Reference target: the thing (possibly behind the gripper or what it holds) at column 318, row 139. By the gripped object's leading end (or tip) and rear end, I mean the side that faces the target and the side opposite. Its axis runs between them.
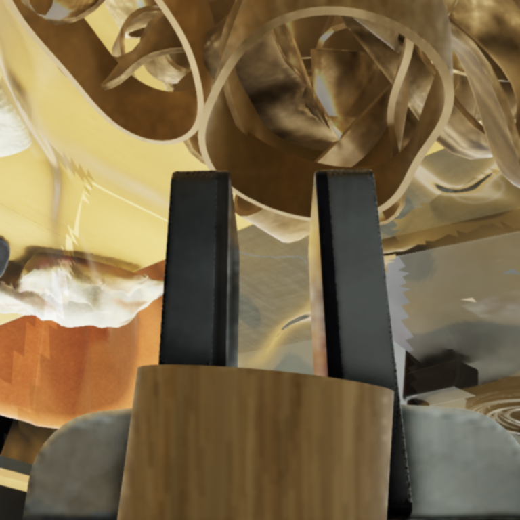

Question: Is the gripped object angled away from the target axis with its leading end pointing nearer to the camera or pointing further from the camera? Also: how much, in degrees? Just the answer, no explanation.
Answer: 13.9° nearer
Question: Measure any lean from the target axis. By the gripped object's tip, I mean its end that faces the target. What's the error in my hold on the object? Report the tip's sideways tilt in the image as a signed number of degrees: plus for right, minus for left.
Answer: -8.4°
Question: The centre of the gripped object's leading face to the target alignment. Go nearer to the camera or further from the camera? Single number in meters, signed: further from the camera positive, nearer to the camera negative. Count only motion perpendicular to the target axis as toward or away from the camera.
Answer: 0.0083
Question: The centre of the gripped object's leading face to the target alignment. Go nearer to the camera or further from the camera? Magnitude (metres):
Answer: 0.0083 m further
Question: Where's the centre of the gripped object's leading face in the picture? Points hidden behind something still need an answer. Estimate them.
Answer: (276, 388)
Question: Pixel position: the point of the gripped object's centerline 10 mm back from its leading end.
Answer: (274, 492)
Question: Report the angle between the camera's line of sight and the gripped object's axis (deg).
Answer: 86.9
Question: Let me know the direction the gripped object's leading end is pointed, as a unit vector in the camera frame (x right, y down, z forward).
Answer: [0.03, -0.97, 0.26]
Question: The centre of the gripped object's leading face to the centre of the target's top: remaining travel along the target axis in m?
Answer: 0.0401 m
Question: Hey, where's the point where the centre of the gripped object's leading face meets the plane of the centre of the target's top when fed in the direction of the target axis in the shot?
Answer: (325, 98)
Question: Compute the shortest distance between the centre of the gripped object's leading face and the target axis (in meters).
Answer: 0.0083
